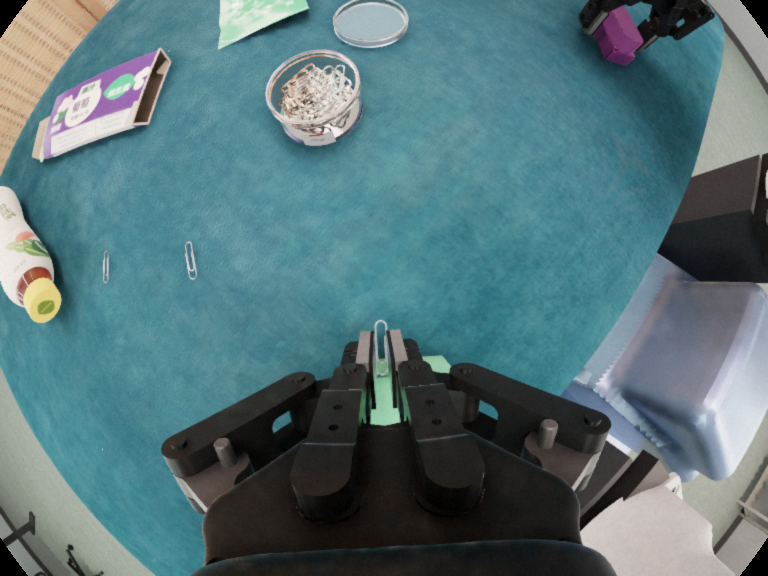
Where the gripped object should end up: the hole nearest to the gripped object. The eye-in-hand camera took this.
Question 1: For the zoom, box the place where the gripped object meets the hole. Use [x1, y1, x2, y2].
[320, 320, 420, 420]
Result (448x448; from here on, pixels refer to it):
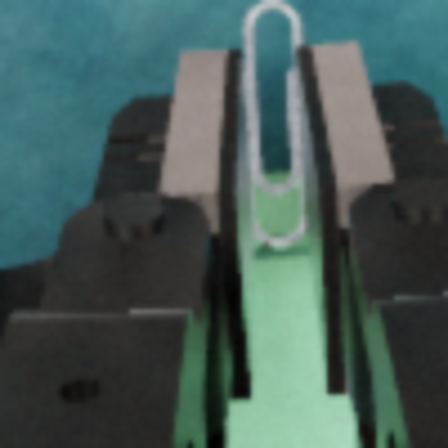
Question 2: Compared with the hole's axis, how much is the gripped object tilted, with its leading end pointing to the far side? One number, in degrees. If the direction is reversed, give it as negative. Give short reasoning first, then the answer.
If it were straight, the gripped object would be seen about 73° from end-on
It's seen about 77° from end-on
Its tail end leans 77 - 73 = 4° to the far side, so its leading end points to the near side
Answer: -4
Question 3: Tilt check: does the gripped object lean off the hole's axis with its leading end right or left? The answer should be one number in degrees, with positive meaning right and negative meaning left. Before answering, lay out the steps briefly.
Leading end at (280,245)
20 mm back along its center line: (270,71)
If it were straight, that would be at (273,73)
The difference has a component of 2.4 px left
At about 9.0 px/mm, that's 2.4 / 9.0 = 0.3 mm
Its tail end leans asin(0.3 / 20) = 1° that way, so its leading end points right
Answer: 1
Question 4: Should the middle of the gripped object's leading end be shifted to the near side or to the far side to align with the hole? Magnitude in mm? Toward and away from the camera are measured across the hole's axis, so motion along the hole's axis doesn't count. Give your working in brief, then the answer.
Leading end at (280,245), hole at (294,239)
Gap along the axis ≈ 1.9 mm
Pushed straight in, it lands at (281,261)
Its miss has a component of 21.1 px to the near side
Scale that way ≈ 2.48 px/mm
Offset = 21.1 / 2.48 = 8.5 mm
Answer: Far side, 8.5 mm
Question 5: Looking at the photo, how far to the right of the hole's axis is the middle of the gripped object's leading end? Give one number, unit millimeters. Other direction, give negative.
-1.6
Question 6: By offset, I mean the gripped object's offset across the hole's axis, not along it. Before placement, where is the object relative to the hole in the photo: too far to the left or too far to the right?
It's too far to the left.
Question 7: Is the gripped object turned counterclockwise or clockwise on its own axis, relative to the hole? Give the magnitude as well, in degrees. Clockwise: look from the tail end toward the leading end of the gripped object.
Hard to tell from this view: somewhere between 3° clockwise and 29° counterclockwise. I'd look again from closer, or from another side.
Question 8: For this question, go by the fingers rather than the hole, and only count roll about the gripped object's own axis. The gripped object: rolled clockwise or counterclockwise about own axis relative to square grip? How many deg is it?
Hard to tell from this view: probably between 5° clockwise and 27° counterclockwise. I'd look again from closer, or from another side.
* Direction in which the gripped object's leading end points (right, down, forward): [0.06, 1.00, -0.05]
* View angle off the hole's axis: 73°
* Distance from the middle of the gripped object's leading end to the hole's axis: 8.6 mm
